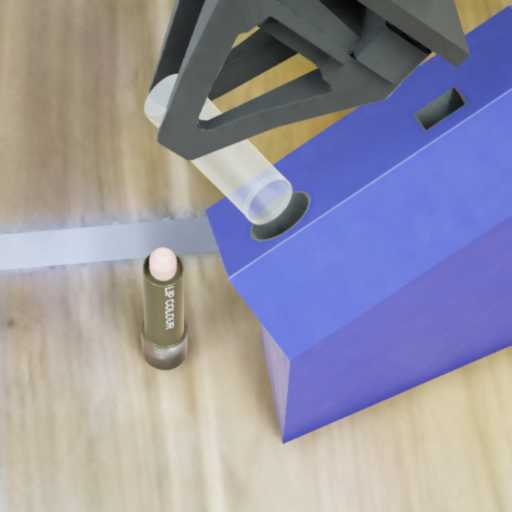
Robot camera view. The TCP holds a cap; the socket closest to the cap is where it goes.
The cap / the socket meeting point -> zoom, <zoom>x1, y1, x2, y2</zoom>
<zoom>90, 0, 400, 310</zoom>
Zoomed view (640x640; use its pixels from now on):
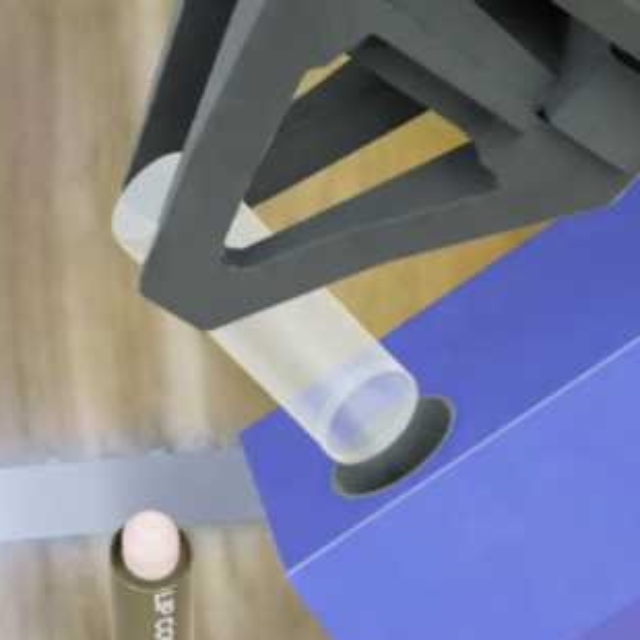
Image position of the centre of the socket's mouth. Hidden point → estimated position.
(392, 445)
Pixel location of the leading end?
(371, 416)
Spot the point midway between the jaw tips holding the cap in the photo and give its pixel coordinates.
(162, 263)
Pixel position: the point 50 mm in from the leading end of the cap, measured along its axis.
(189, 230)
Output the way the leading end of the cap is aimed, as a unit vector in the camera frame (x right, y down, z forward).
[0.59, 0.58, 0.56]
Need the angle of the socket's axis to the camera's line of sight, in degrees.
65 degrees
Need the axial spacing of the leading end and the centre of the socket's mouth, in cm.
0.93 cm
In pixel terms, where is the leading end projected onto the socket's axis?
(363, 405)
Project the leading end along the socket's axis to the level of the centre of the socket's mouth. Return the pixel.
(401, 457)
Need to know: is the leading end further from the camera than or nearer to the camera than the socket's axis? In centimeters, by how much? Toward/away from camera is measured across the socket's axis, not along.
nearer, 0.57 cm
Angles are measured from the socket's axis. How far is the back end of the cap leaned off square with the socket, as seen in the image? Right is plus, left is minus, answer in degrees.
-7°
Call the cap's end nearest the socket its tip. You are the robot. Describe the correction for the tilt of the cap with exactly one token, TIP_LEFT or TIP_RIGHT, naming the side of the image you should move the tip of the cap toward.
TIP_LEFT
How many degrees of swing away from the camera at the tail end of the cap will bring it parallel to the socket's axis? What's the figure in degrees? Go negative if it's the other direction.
9
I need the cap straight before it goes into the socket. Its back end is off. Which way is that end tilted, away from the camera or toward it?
Toward the camera.
